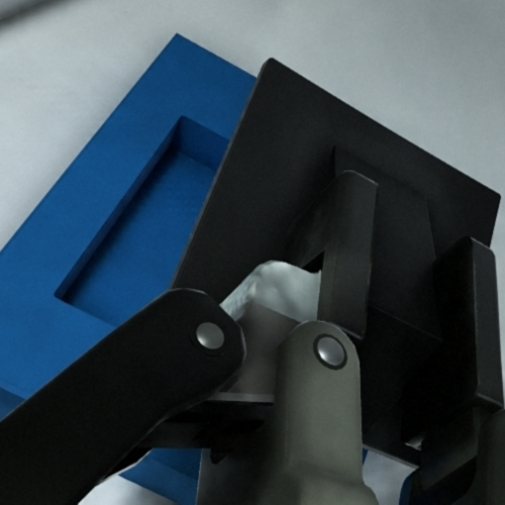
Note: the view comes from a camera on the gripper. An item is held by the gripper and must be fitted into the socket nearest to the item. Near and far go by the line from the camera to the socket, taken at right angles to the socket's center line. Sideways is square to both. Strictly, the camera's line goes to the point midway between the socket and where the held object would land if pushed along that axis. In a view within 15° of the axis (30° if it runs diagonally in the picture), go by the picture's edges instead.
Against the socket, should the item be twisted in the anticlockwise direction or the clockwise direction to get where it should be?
clockwise
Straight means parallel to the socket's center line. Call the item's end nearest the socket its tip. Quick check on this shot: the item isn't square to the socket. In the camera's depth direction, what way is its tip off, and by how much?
Away from the camera, 8°
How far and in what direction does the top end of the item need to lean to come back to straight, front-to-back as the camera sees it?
8° away from the camera
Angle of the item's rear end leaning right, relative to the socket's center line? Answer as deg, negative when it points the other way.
14
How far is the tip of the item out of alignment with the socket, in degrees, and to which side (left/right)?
14 degrees, left
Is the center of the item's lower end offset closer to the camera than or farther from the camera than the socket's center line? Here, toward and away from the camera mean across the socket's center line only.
closer
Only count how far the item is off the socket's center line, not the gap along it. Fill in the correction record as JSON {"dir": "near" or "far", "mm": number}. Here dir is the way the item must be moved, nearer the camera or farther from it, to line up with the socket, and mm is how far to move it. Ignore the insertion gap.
{"dir": "far", "mm": 25}
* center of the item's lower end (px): [344, 265]
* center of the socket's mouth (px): [236, 254]
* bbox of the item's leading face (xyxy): [137, 64, 490, 477]
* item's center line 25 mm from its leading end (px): [410, 233]
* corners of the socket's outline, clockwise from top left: [181, 114], [379, 221], [299, 418], [52, 295]
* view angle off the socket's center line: 34°
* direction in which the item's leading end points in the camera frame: [-0.59, 0.34, 0.74]
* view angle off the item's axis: 34°
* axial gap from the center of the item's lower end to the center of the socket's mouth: 56 mm
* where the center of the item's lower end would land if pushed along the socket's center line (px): [262, 370]
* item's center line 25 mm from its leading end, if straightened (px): [392, 202]
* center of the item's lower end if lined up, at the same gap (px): [306, 135]
